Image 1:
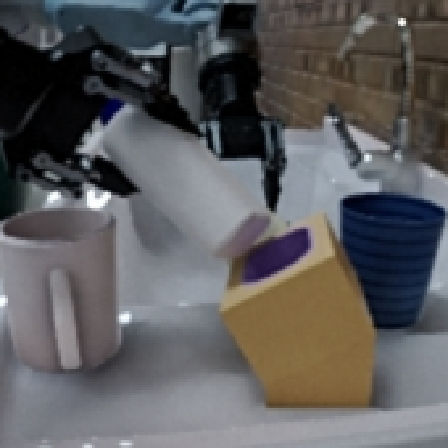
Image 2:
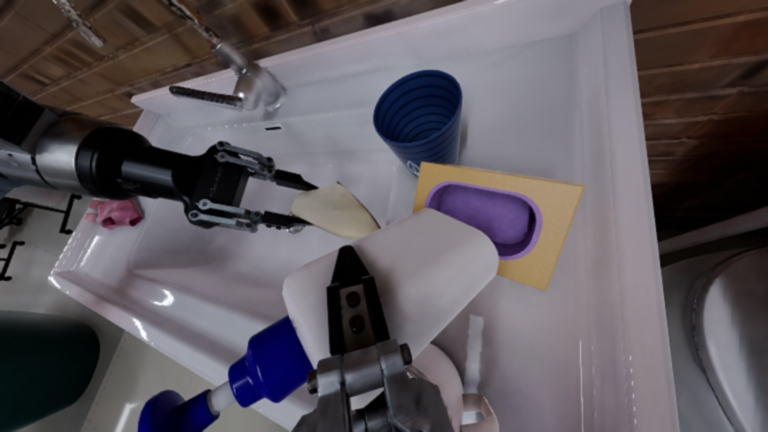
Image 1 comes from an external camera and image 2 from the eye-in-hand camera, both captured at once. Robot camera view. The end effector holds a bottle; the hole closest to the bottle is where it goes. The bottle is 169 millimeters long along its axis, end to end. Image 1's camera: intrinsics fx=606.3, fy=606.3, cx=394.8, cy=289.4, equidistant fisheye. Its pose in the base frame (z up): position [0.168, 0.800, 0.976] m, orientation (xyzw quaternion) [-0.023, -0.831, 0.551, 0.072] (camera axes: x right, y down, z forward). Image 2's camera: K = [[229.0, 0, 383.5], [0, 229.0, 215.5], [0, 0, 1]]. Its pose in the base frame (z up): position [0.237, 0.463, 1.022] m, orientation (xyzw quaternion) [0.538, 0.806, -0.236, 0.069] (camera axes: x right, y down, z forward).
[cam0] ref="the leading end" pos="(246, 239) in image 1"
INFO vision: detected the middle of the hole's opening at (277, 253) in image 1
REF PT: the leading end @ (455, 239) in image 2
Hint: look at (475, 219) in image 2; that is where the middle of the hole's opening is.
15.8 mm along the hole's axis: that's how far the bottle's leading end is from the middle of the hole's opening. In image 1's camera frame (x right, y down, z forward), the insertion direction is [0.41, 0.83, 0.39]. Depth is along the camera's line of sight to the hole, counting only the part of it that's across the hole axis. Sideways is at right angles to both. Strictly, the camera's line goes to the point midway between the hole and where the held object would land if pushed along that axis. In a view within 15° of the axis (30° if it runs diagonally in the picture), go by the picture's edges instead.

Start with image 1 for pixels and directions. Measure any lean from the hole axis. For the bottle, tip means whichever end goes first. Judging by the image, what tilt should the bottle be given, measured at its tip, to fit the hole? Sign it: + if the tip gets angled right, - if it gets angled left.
-16°

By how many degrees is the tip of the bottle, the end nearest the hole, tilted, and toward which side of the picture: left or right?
16° to the right

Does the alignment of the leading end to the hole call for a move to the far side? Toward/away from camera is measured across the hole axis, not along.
no

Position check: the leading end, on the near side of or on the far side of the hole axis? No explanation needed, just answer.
far side

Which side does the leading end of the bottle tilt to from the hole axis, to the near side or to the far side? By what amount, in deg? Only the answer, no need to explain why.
near side, 24°

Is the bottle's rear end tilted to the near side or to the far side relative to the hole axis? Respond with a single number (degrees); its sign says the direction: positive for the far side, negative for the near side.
24
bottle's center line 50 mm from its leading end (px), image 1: (193, 186)
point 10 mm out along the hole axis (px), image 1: (270, 239)
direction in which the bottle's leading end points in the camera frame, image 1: [0.72, 0.69, 0.03]
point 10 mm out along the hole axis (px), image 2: (472, 221)
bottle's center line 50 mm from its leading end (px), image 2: (402, 275)
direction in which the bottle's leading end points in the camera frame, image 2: [0.79, -0.39, 0.47]
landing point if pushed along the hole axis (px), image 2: (461, 234)
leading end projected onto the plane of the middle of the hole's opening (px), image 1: (258, 260)
